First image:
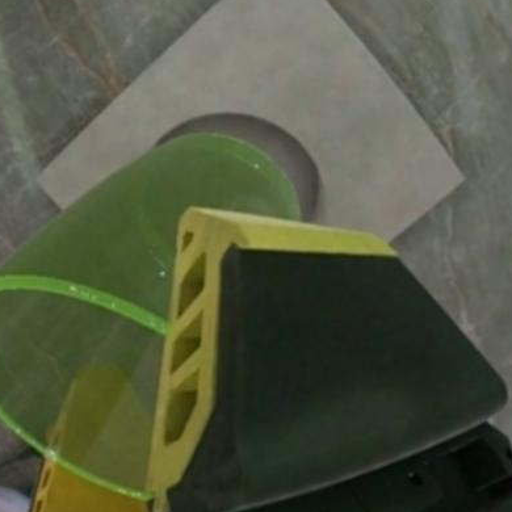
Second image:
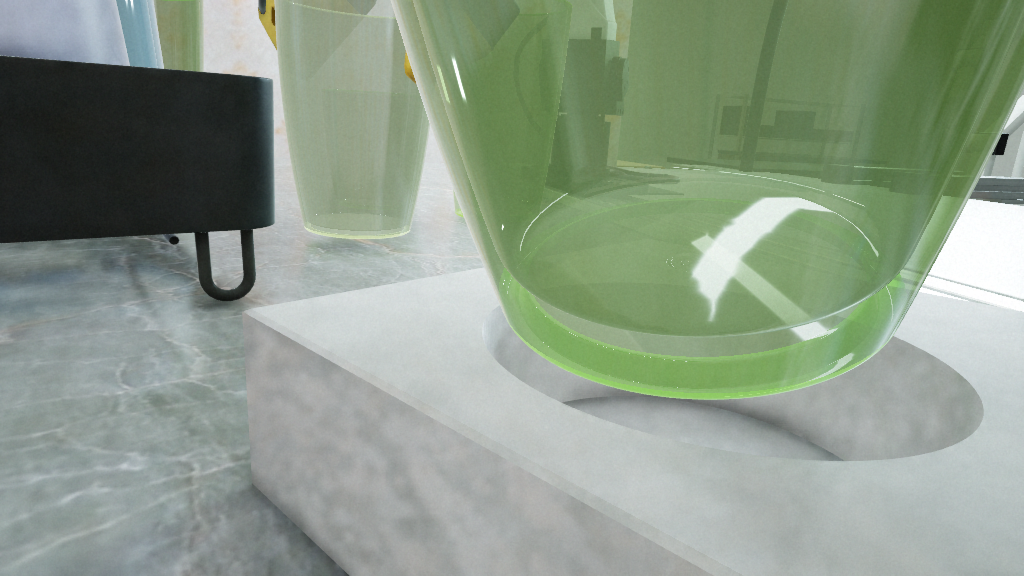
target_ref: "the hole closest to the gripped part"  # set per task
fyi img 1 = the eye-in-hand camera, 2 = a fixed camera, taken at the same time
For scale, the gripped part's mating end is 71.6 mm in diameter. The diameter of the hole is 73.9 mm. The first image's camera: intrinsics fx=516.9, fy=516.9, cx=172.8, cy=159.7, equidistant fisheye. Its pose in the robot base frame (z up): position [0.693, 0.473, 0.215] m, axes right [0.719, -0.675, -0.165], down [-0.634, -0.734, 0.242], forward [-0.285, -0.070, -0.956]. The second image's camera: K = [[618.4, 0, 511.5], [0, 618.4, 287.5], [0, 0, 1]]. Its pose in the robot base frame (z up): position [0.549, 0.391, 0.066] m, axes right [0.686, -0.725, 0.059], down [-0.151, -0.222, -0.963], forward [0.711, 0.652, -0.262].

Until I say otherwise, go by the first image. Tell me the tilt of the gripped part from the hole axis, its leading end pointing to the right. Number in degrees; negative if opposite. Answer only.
9
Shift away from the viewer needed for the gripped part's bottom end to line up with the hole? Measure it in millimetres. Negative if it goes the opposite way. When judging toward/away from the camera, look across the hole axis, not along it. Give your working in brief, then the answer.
The first image: leading end at (215, 210), hole at (227, 210)
The second image: leading end at (685, 281), hole at (706, 340)
Let g be the gap along the axis, d the offset away from the first image's camera, and s the offset to the right in the first image
s ≈ -4.2 mm
In the first image it looks 0.9 mm out along the axis: 0.34 g + 0.94 d + 0.03 s = 0.9
In the second image it looks 9.0 mm out along the axis: 0.95 g - 0.3 d + 0.07 s = 9.0
Solving: g = 9.1 mm, d = -2.2 mm
So: 2.2
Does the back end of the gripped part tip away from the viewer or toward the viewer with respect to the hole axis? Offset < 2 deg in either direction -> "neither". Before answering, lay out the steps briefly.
Leading end at (215, 210)
50 mm back along its center line: (164, 304)
If it were straight, that would be at (198, 273)
The difference has a component of 42.1 px away from the viewer
At about 3.15 px/mm, that's 42.1 / 3.15 = 13.4 mm
Its back end leans asin(13.4 / 50) = 16° that way, so its leading end points toward the viewer
So: away
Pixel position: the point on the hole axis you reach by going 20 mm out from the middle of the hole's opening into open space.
(223, 230)
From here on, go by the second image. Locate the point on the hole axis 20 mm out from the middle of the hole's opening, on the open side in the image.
(725, 220)
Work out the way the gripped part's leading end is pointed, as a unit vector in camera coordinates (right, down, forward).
[0.12, 0.86, 0.49]
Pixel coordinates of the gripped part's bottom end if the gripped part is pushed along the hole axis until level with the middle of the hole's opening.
(678, 333)
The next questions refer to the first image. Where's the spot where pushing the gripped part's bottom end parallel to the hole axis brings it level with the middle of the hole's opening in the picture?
(217, 202)
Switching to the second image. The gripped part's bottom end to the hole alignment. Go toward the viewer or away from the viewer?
toward
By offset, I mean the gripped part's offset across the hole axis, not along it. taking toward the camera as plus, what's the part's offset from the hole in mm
-1.4 mm
